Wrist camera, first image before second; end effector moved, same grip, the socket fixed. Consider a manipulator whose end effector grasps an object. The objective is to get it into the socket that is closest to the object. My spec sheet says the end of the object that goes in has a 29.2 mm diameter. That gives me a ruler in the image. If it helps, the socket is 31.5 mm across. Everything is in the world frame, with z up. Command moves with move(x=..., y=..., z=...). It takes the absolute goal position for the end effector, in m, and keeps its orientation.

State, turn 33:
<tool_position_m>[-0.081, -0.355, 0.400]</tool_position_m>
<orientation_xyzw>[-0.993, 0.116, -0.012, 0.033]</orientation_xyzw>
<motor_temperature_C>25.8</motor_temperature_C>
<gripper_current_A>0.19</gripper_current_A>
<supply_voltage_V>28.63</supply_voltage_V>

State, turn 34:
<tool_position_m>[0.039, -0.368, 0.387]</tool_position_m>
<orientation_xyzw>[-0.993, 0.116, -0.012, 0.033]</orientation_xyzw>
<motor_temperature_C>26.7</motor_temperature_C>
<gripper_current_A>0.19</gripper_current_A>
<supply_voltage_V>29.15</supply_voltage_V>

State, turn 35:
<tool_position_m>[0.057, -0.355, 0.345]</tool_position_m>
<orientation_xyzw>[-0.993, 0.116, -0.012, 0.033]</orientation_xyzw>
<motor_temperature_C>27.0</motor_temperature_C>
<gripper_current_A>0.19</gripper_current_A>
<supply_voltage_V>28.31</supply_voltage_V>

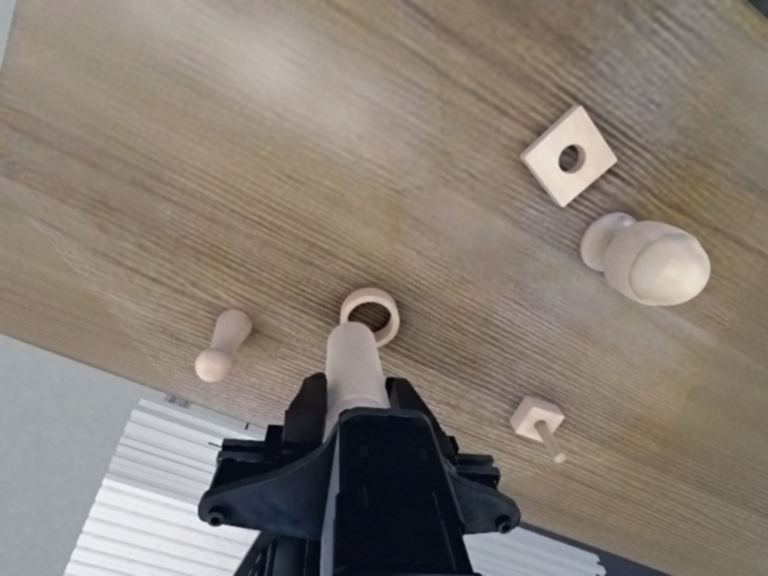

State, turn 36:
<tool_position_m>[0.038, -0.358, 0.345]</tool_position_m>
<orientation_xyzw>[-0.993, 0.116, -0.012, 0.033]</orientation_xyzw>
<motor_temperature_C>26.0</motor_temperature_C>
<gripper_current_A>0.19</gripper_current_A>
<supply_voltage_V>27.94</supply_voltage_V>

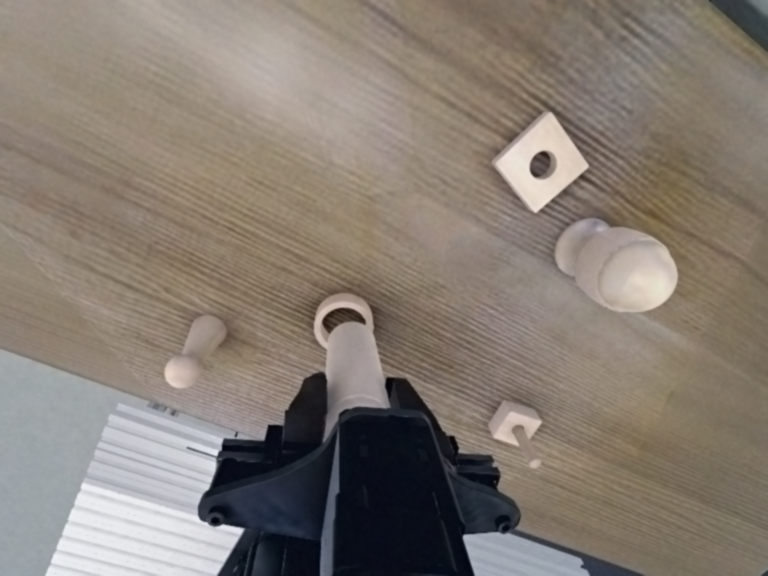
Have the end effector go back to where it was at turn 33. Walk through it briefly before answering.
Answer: Now at [0.038, -0.358, 0.345]
Move by [-0.119, 0.003, 0.055]
x: 0.038 - 0.119 = -0.081
y: -0.358 + 0.003 = -0.355
z: 0.345 + 0.055 = 0.400
Final answer: move(x=-0.081, y=-0.355, z=0.400)
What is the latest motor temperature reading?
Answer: 26.0 C
